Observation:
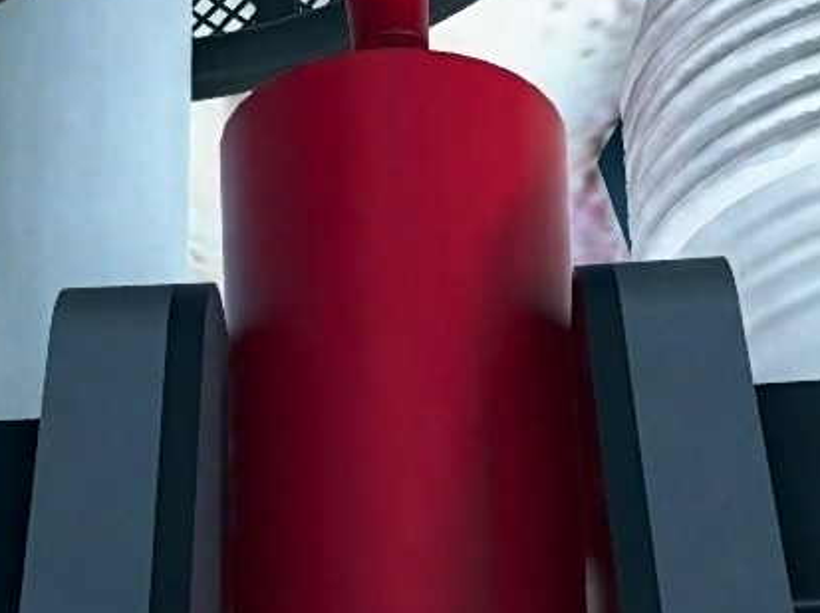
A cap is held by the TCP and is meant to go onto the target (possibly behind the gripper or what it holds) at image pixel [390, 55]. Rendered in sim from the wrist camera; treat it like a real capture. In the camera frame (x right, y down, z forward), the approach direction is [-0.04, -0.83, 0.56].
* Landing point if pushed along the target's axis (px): (390, 57)
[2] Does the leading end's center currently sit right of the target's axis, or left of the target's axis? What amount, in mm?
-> 0.0 mm
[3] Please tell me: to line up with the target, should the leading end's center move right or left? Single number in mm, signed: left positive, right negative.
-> 0.0
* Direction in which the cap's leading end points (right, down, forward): [-0.04, -0.85, 0.52]
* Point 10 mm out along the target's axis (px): (396, 215)
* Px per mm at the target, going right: 19.2
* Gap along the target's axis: 5.7 mm
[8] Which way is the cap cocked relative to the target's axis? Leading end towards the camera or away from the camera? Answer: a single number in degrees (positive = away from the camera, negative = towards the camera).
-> -3
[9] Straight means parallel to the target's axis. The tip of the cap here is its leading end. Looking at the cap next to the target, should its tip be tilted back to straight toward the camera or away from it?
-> Its tip should be tilted back away from the camera.
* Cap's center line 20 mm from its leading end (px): (406, 512)
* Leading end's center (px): (393, 145)
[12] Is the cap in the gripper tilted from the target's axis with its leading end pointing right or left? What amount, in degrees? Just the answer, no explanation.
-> 0°
